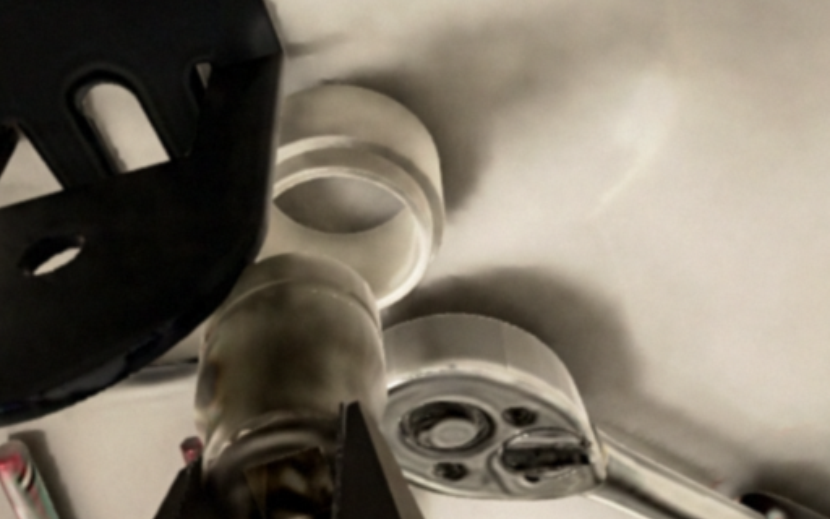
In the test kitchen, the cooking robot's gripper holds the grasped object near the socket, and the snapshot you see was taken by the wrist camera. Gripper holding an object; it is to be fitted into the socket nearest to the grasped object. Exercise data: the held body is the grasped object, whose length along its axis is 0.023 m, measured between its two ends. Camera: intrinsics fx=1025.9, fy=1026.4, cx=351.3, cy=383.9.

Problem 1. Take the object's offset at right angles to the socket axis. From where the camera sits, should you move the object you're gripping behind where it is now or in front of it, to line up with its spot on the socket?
Behind

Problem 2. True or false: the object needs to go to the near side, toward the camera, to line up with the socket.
False

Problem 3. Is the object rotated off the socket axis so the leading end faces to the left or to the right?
Left

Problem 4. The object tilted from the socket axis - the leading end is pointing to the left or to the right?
Left
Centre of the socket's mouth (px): (338, 245)
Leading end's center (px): (292, 331)
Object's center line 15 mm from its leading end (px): (296, 435)
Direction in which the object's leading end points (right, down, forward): [-0.07, -0.67, 0.74]
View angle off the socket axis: 35 degrees
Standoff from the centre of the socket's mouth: 27.6 mm
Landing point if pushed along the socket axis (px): (302, 187)
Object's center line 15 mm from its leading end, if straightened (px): (284, 435)
